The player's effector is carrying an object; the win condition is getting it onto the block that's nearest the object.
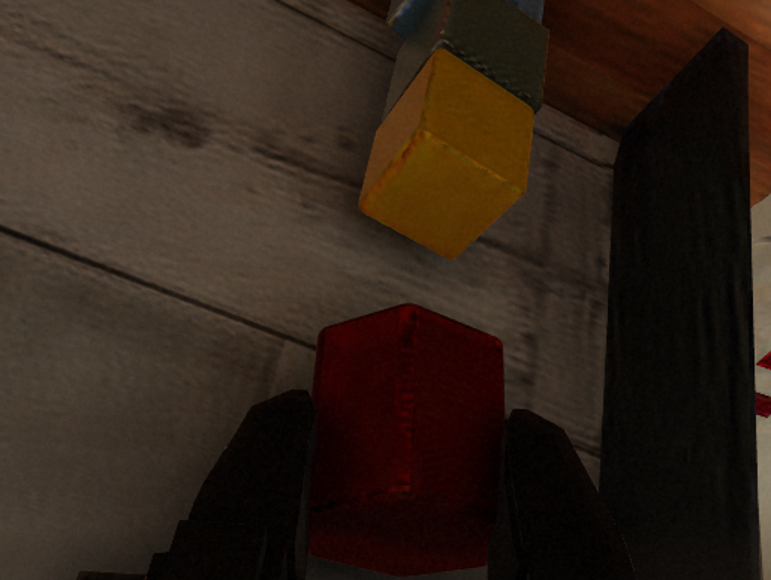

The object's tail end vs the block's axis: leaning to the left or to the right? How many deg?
6 degrees right

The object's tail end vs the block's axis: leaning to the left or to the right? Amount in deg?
6 degrees right

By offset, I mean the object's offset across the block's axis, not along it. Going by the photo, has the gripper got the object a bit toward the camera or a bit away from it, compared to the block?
A bit away from the camera, 5 mm.

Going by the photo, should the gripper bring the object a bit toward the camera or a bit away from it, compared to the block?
A bit toward the camera, 5 mm.

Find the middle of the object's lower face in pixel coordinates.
x=408, y=363

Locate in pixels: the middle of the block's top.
x=437, y=203

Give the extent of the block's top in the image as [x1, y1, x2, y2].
[356, 131, 525, 263]

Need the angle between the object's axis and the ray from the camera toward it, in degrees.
55

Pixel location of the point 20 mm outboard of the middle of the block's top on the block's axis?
x=426, y=269

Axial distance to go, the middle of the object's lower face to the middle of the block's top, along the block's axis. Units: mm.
42 mm

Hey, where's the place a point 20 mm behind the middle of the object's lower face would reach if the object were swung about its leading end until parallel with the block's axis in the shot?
x=393, y=444

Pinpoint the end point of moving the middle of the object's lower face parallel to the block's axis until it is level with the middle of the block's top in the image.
x=434, y=219
